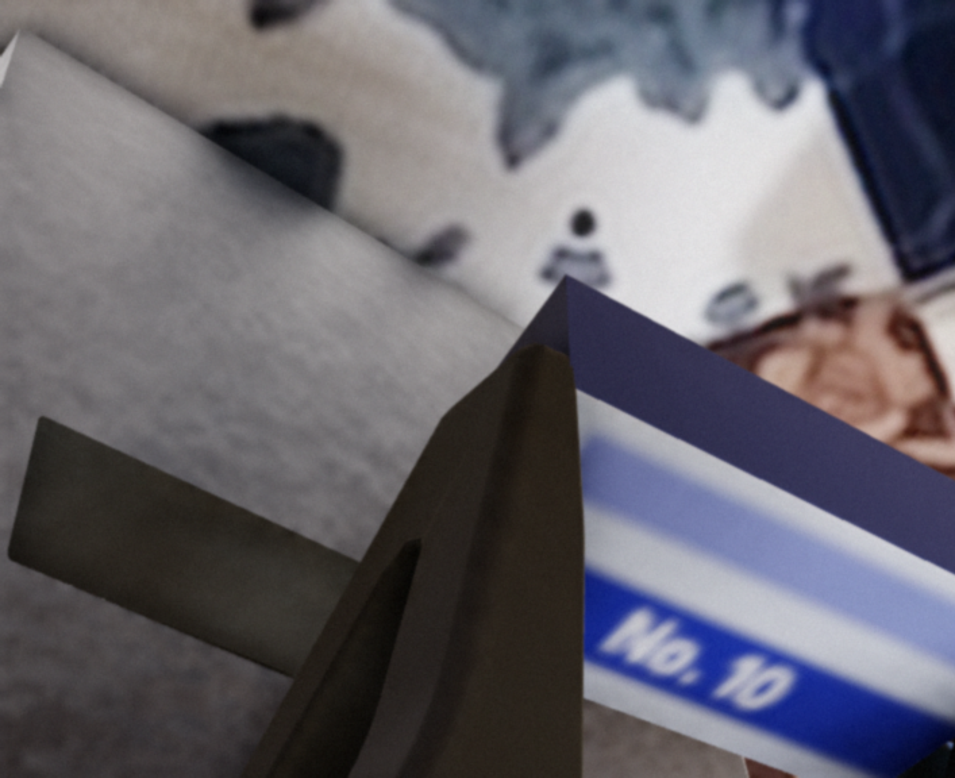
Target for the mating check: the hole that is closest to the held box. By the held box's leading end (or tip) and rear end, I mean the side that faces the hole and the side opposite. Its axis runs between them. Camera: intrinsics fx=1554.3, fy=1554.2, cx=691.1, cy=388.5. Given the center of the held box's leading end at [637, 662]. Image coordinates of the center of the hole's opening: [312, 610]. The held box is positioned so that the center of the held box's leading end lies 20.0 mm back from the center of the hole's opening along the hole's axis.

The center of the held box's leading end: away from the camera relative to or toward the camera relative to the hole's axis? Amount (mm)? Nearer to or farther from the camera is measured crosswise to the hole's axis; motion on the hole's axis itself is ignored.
Away, 0.8 mm

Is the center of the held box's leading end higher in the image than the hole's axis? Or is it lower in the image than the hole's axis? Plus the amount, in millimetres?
Lower, 23.1 mm

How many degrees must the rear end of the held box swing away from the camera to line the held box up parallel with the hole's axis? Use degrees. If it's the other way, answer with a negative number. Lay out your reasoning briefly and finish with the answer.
Leading end at [637, 662]
20 mm back along its center line: [784, 525]
If it were straight, that would be at [799, 518]
The difference has a component of 13.3 px toward the camera
At about 4.76 px/mm, that's 13.3 / 4.76 = 2.8 mm
Its rear end leans asin(2.8 / 20) = 8° that way, so its leading end points away from the camera
=> +8

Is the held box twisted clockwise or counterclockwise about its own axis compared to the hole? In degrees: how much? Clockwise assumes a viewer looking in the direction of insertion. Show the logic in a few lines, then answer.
Across its leading end, its midline runs from [386, 564] to [850, 745]
Matched to the hole, that would run from [386, 572] to [848, 738]
So it's rolled about 2° clockwise
=> Clockwise, 2 deg
